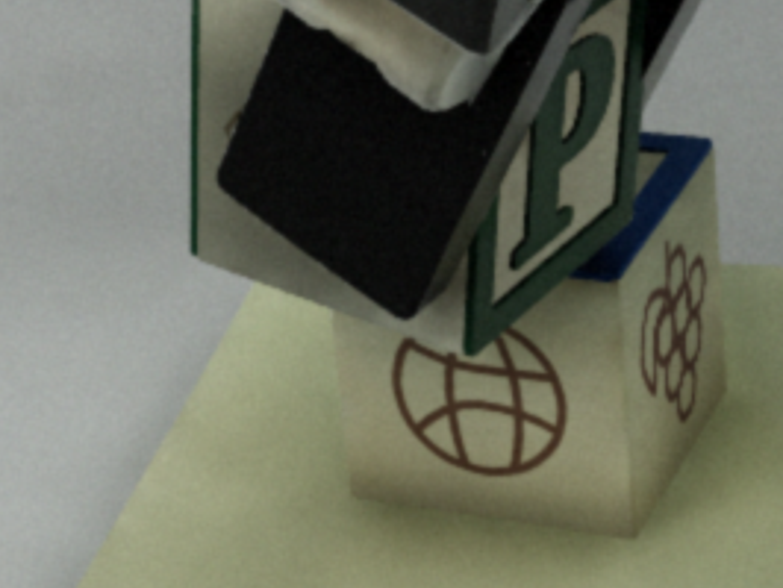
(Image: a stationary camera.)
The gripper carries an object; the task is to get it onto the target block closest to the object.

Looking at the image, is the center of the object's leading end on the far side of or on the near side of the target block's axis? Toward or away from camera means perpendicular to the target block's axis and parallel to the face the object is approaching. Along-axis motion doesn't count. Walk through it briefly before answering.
Leading end at [413, 240], target block at [520, 188]
Gap along the axis ≈ 4.3 mm
Pushed straight on, it lands at [417, 282]
Its miss has a component of 84.0 px to the near side
Scale that way ≈ 4.81 px/mm
Offset = 84.0 / 4.81 = 17.5 mm
=> near side

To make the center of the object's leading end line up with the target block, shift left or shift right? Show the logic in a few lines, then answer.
Leading end at [413, 240], target block at [520, 188]
Gap along the axis ≈ 4.3 mm
Pushed straight on, it lands at [417, 282]
Its miss has a component of 111.3 px left
Scale that way ≈ 10.68 px/mm
Offset = 111.3 / 10.68 = 10.4 mm
=> right

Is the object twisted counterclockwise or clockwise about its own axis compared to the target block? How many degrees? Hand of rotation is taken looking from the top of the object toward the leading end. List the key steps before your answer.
Across its leading end, its midline runs from [278, 193] to [554, 289]
Matched to the target block, that would run from [265, 205] to [566, 276]
So it's rolled about 10° clockwise
=> 10° clockwise

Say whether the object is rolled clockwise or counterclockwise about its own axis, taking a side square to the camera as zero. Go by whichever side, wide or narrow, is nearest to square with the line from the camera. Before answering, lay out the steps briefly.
Across its leading end, its midline runs from [278, 193] to [554, 289]
Square to the camera, that would run from [252, 232] to [575, 248]
So it's rolled about 30° clockwise
=> clockwise

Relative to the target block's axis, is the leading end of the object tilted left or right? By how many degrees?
7° left

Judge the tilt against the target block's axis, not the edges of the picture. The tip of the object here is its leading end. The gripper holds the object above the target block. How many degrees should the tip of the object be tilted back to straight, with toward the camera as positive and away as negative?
+4°

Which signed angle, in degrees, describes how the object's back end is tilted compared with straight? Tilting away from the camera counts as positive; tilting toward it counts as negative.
-4°

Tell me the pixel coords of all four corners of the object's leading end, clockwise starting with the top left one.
[188, 260], [362, 131], [633, 221], [470, 363]

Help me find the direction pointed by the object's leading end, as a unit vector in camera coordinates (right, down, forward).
[0.01, 0.86, 0.50]
